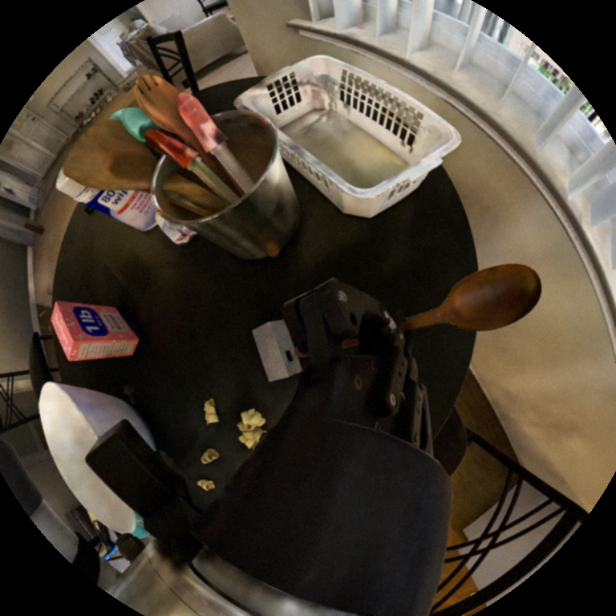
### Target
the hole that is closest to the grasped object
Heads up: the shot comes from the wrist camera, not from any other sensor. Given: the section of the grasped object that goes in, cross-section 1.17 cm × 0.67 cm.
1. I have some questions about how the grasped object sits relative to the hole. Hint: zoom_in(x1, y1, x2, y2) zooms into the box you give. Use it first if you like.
zoom_in(230, 300, 330, 400)
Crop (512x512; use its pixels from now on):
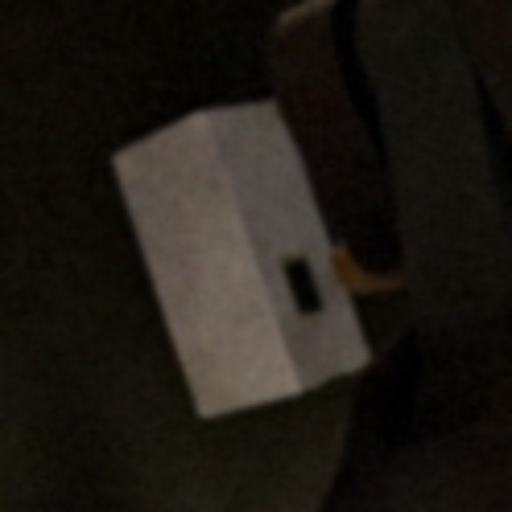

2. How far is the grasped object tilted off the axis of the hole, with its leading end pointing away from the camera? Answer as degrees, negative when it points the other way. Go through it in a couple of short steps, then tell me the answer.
If it were straight, the grasped object would be seen about 51° from end-on
It's seen about 40° from end-on
Its back end leans 51 - 40 = 11° toward the camera, so its leading end points away from the camera
=> 11

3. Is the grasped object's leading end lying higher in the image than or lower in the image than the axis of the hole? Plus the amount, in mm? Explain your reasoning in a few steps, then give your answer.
Leading end at (342, 269), hole at (302, 285)
Gap along the axis ≈ 12.1 mm
Pushed straight in, it lands at (302, 283)
Its miss has a component of 2.0 px up in the image
Scale that way ≈ 4.45 px/mm
Offset = 2.0 / 4.45 = 0.4 mm
=> higher, 0.4 mm
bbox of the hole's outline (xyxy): [284, 257, 321, 313]
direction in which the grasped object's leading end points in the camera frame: [-0.66, 0.28, 0.70]
